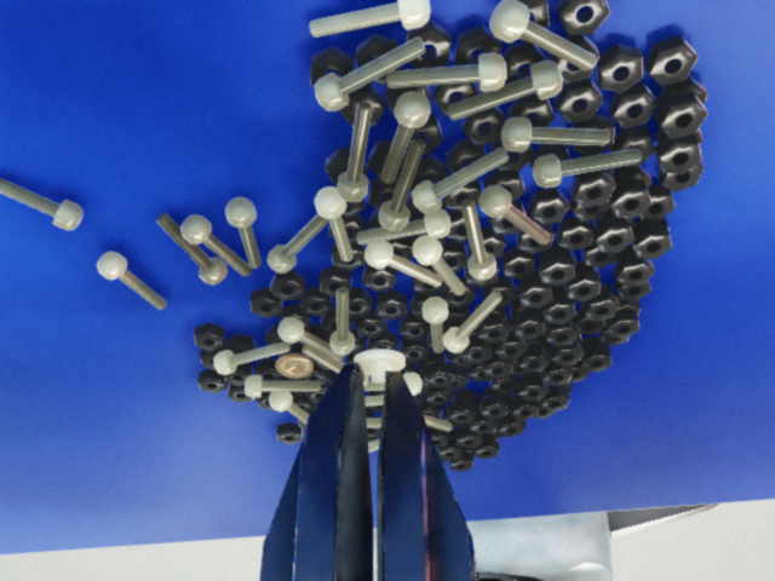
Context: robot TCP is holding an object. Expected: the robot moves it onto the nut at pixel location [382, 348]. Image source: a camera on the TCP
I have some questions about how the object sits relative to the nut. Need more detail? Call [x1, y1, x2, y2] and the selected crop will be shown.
[250, 170, 500, 420]
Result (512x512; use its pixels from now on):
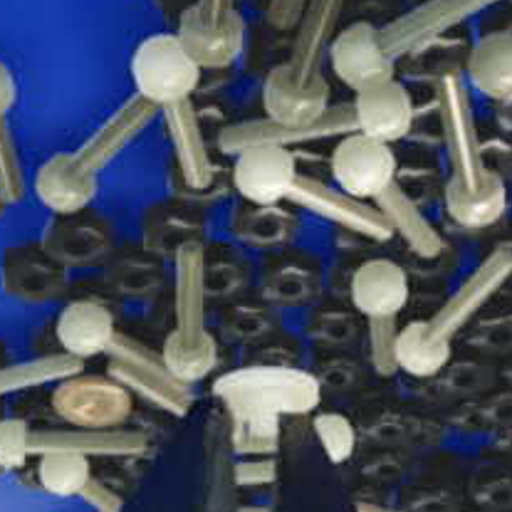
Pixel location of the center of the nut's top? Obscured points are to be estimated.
[270, 366]
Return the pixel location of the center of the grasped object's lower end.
[265, 387]
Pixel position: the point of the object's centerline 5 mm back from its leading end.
[266, 430]
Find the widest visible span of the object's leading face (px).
105
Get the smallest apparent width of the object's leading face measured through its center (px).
39
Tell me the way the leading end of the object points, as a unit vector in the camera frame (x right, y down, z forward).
[-0.03, -0.89, 0.46]
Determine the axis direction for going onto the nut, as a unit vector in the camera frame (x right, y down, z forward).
[0.00, -0.74, 0.67]
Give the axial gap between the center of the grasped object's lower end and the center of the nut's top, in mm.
16.7
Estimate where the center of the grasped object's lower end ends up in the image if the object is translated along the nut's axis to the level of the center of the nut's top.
[266, 272]
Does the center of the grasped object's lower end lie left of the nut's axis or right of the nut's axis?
Left
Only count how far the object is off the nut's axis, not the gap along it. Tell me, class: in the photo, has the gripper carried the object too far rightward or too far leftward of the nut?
It has carried it too far leftward.
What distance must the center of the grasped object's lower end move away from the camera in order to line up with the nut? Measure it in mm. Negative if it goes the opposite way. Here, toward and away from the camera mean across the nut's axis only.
18.1
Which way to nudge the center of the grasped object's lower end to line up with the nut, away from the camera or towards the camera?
Away
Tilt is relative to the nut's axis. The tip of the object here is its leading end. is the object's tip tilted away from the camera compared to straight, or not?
no
